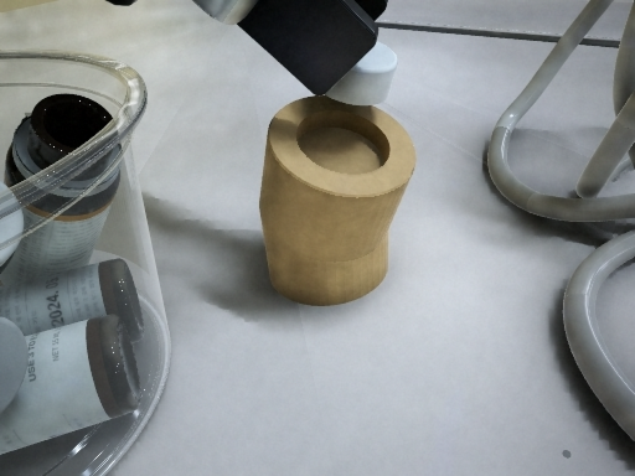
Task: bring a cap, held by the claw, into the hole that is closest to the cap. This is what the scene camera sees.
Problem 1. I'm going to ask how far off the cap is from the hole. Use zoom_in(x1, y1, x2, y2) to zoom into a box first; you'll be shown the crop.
zoom_in(230, 20, 430, 220)
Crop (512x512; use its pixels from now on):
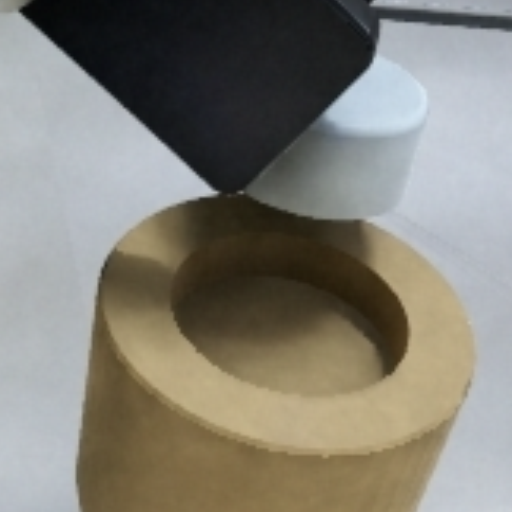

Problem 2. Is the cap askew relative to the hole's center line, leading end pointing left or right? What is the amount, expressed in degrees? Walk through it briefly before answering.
Leading end at [309, 167]
10 mm back along its center line: [329, 78]
If it were straight, that would be at [330, 84]
The difference has a component of 2.0 px left
At about 9.69 px/mm, that's 2.0 / 9.69 = 0.2 mm
Its tail end leans asin(0.2 / 10) = 1° that way, so its leading end points right
Answer: right, 1 degree

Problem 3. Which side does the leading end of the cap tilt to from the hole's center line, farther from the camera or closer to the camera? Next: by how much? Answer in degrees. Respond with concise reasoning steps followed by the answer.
Leading end at [309, 167]
10 mm back along its center line: [329, 78]
If it were straight, that would be at [330, 84]
The difference has a component of 5.7 px farther from the camera
At about 5.07 px/mm, that's 5.7 / 5.07 = 1.1 mm
Its tail end leans asin(1.1 / 10) = 6° that way, so its leading end points closer to the camera
Answer: closer, 6 degrees

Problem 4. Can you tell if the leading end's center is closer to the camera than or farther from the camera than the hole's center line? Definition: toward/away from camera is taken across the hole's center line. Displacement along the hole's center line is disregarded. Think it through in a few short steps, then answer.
Leading end at [309, 167], hole at [290, 310]
Gap along the axis ≈ 8.1 mm
Pushed straight in, it lands at [293, 228]
Its miss has a component of 79.2 px farther from the camera
Scale that way ≈ 5.61 px/mm
Offset = 79.2 / 5.61 = 14.1 mm
Answer: farther
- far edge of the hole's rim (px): [308, 238]
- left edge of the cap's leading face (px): [211, 143]
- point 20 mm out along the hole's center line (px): [334, 146]
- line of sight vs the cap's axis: 64 degrees
